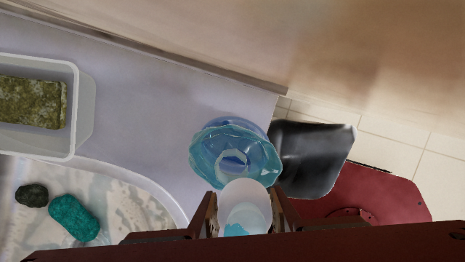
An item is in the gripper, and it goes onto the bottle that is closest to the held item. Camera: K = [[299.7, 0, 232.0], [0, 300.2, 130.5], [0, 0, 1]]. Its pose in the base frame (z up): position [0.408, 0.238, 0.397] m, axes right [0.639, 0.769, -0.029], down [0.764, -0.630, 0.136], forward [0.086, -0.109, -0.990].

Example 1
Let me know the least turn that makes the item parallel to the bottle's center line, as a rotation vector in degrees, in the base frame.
[-1, -2, 0]
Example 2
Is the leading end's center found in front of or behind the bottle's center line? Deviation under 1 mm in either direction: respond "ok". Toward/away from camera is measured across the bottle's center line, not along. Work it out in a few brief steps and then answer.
Leading end at x=244, y=201, bottle at x=231, y=170
Gap along the axis ≈ 34.8 mm
Pushed straight on, it lands at x=243, y=184
Its miss has a component of 13.1 px away from the viewer
Scale that way ≈ 1.33 px/mm
Offset = 13.1 / 1.33 = 9.8 mm
=> behind
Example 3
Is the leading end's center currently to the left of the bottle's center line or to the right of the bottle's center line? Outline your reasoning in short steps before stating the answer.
Leading end at x=244, y=201, bottle at x=231, y=170
Gap along the axis ≈ 34.8 mm
Pushed straight on, it lands at x=243, y=184
Its miss has a component of 13.1 px to the right
Scale that way ≈ 1.37 px/mm
Offset = 13.1 / 1.37 = 9.6 mm
=> right
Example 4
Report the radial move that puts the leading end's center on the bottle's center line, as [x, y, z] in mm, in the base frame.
[-13.7, -0.5, 0.0]
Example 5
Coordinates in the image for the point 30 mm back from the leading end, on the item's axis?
x=245, y=225
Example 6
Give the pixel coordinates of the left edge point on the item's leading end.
x=219, y=200
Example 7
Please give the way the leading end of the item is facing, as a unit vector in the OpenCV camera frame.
[0.02, -0.17, 0.99]
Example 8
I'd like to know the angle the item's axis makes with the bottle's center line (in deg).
2°
